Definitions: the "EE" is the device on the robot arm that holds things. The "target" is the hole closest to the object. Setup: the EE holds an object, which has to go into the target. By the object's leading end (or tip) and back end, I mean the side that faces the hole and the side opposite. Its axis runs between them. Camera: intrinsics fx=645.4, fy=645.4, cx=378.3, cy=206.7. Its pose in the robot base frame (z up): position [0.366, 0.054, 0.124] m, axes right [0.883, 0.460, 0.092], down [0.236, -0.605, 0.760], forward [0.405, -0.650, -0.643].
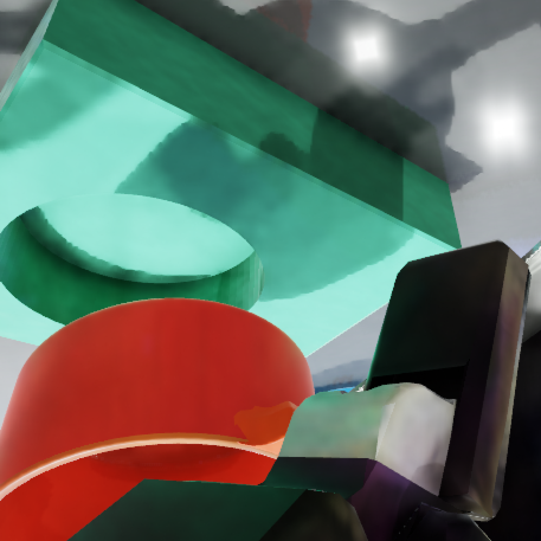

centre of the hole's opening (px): (135, 277)
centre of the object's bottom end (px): (172, 386)
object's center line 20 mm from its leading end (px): (167, 472)
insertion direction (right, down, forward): [-0.09, -0.76, 0.64]
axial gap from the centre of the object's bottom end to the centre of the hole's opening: 33.4 mm
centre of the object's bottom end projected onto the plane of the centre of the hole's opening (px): (187, 262)
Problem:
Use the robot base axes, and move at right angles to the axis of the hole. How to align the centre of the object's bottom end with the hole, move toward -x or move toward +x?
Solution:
-x
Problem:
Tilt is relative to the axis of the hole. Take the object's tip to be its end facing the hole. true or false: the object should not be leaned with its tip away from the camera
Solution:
true
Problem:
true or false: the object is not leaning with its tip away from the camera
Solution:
false
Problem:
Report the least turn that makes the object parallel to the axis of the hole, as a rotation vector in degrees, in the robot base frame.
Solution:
[12, -1, 0]
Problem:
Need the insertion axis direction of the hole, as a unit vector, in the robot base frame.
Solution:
[0.00, 0.00, -1.00]
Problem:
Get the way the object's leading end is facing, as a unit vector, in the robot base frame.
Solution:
[-0.01, -0.21, -0.98]
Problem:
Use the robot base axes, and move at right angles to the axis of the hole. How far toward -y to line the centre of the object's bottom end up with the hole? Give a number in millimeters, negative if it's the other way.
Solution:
10.8
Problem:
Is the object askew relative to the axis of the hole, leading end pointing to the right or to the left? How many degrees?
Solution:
left, 2.3°
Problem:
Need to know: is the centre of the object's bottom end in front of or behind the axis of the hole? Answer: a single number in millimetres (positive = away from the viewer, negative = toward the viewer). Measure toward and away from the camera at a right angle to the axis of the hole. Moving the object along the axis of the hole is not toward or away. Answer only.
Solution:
-9.1
